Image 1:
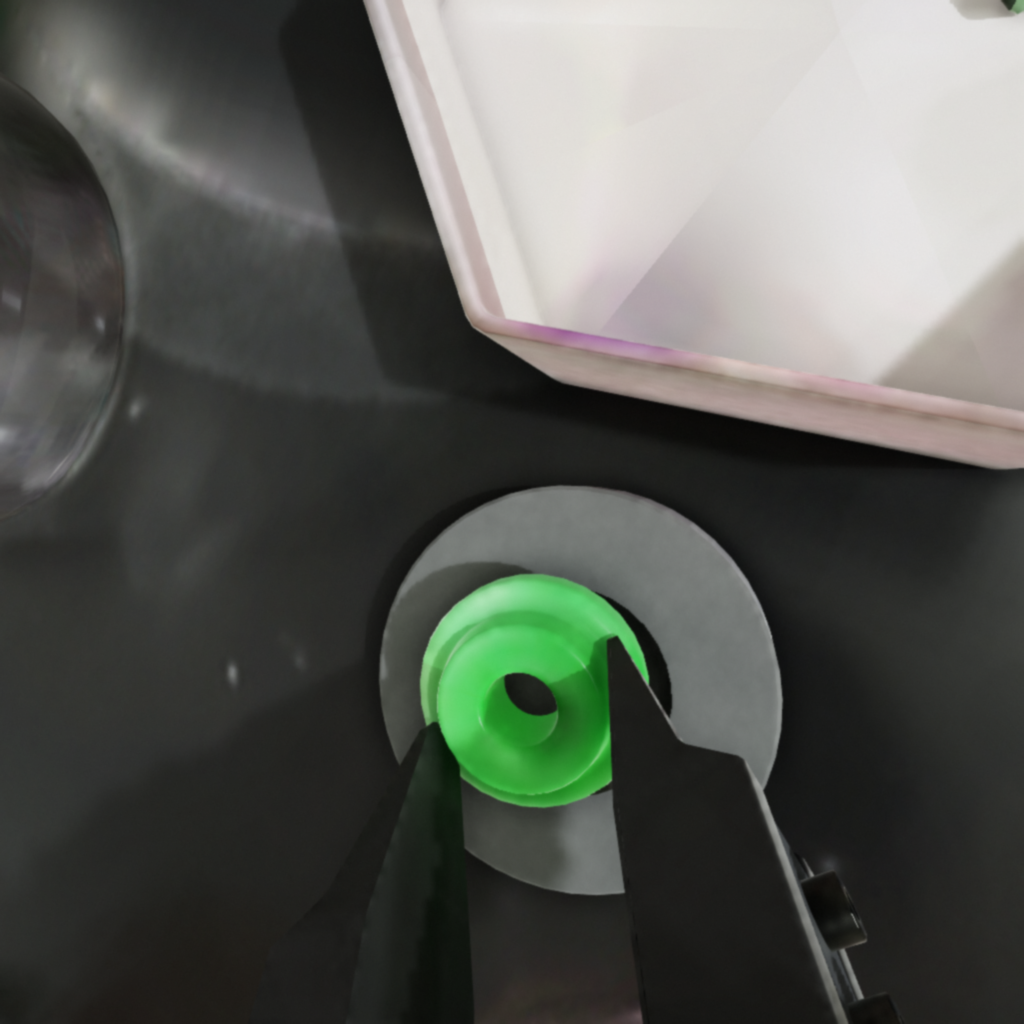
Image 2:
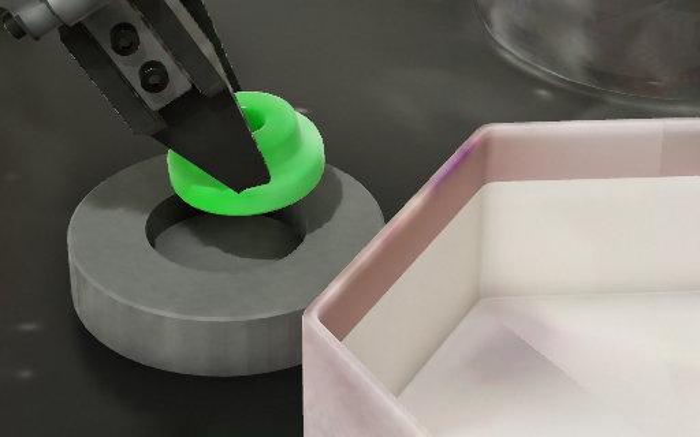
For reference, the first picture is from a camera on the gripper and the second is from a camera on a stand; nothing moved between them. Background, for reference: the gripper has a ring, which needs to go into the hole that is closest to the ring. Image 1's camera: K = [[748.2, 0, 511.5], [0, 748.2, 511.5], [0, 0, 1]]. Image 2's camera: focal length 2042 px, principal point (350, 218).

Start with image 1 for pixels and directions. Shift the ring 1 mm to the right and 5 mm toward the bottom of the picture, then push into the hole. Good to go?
Not yet. Tilt the ring's back end 4.0° to the left and 2.9° toward the top of the picture, pivoting on its leading end. Then make that move, and guide it straight in.
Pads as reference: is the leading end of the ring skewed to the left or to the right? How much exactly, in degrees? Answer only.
0.0°
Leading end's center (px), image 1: (537, 682)
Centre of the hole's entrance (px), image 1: (564, 691)
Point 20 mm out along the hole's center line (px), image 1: (533, 726)
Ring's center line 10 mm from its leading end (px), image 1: (523, 704)
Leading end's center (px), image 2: (247, 171)
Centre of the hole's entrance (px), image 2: (226, 225)
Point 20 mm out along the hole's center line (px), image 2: (223, 146)
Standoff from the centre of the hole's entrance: 14 mm
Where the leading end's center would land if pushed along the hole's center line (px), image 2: (249, 226)
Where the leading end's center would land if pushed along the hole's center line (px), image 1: (558, 662)
